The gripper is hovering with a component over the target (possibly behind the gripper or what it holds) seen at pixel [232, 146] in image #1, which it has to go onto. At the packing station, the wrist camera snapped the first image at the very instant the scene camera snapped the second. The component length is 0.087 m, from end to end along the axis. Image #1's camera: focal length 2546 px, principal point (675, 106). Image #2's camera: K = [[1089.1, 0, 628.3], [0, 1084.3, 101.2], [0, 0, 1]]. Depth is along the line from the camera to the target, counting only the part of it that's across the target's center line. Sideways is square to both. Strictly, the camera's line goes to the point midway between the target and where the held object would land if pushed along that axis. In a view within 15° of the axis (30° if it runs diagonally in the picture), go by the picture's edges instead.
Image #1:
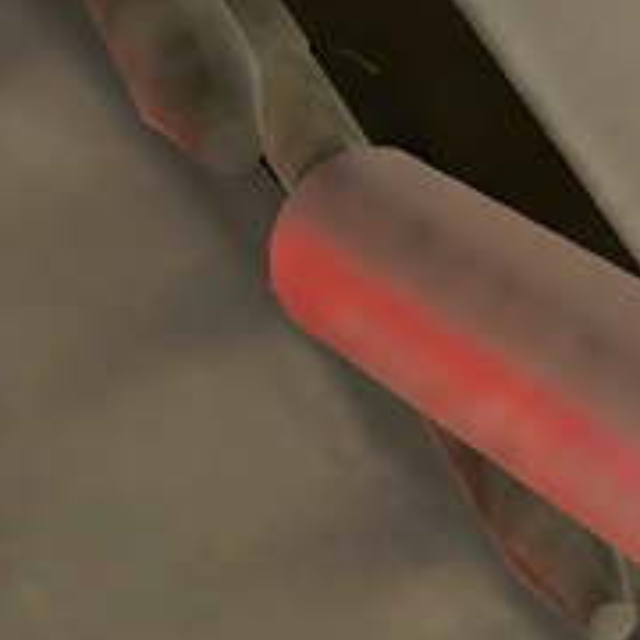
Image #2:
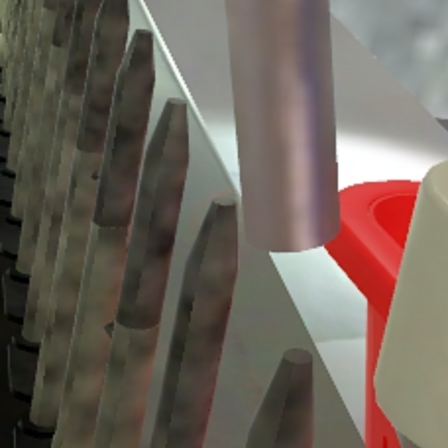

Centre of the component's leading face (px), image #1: (361, 243)
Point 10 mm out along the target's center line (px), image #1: (266, 209)
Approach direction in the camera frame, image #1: [-0.36, -0.37, 0.85]
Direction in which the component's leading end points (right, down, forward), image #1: [-0.56, -0.24, 0.80]
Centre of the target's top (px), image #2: (298, 356)
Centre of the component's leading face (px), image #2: (293, 231)
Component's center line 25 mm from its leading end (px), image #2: (280, 49)
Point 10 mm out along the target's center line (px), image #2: (312, 290)
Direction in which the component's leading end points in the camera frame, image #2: [-0.04, 0.94, 0.34]
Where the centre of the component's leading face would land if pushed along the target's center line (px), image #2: (267, 351)
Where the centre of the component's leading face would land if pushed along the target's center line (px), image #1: (291, 129)
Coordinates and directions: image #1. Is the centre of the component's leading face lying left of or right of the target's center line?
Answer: Right
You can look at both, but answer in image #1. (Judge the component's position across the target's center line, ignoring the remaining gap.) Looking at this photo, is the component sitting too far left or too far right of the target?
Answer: It's sitting too far right.
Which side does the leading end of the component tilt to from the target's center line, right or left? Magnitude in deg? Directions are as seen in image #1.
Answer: Left, 14°
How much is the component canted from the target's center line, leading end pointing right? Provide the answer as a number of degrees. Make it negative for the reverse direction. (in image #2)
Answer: 14
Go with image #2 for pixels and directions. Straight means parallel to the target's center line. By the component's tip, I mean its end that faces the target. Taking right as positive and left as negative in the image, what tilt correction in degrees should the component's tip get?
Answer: -14°
